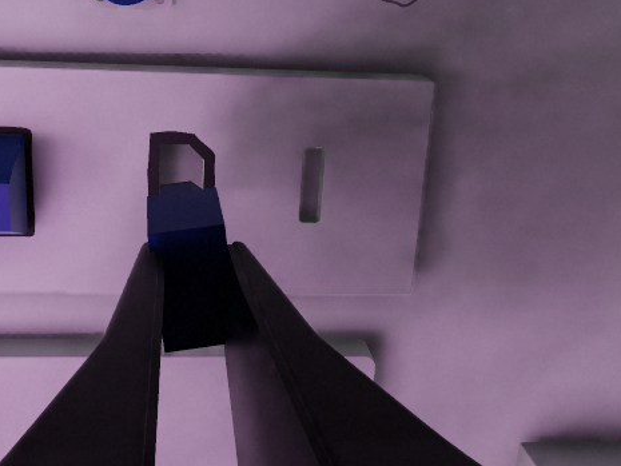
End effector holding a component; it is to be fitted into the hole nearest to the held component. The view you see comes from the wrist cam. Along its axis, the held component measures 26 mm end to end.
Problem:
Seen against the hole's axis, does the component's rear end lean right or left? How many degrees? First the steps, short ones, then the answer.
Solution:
Leading end at (186,223)
20 mm back along its center line: (191,271)
If it were straight, that would be at (188,263)
The difference has a component of 3.1 px right
At about 6.15 px/mm, that's 3.1 / 6.15 = 0.5 mm
Its rear end leans asin(0.5 / 20) = 1° that way, so its leading end points left
Final answer: 1° right

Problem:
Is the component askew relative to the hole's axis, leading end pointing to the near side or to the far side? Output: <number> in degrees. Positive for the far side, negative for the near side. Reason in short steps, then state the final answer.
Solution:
If it were straight, the component would be seen about 19° from end-on
It's seen about 23° from end-on
Its rear end leans 23 - 19 = 4° to the far side, so its leading end points to the near side
Final answer: -4
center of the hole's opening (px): (181,185)
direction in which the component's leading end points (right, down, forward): [-0.12, -0.35, 0.93]
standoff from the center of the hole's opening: 24.7 mm
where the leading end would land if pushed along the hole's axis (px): (183,185)
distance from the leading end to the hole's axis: 0.5 mm
